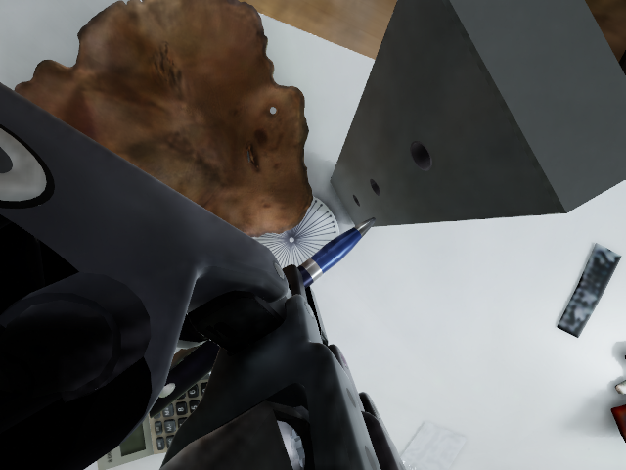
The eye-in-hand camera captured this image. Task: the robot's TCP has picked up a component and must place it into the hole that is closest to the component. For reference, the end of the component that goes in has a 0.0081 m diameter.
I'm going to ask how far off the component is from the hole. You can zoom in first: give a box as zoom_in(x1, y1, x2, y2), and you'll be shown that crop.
zoom_in(320, 170, 430, 280)
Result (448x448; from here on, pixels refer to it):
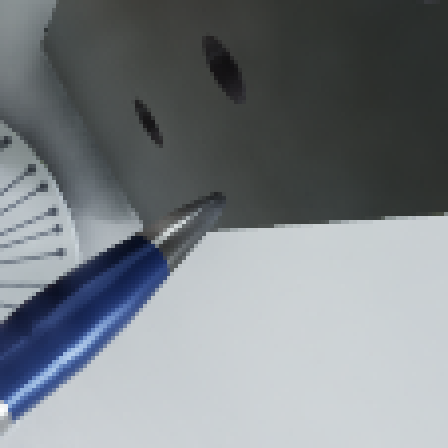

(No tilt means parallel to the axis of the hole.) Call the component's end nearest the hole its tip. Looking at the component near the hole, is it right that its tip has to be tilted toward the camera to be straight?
Yes

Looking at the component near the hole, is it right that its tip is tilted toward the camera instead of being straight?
No

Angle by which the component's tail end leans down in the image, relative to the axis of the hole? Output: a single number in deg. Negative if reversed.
+7

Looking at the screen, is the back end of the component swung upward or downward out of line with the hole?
downward

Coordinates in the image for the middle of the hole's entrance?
x=224, y=69

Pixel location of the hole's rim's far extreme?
x=215, y=77

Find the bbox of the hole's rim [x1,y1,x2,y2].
[205, 39, 243, 99]

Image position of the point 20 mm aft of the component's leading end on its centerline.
x=122, y=279

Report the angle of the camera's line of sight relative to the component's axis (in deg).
55

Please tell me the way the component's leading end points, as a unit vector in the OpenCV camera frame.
[0.75, -0.56, 0.35]

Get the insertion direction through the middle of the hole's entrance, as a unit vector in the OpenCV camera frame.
[0.87, -0.50, 0.00]

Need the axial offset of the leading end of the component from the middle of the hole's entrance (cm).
0.93

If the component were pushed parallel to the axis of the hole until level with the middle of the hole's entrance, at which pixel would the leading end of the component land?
x=277, y=165

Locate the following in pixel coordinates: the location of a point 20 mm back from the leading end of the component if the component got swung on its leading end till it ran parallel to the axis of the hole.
x=97, y=270
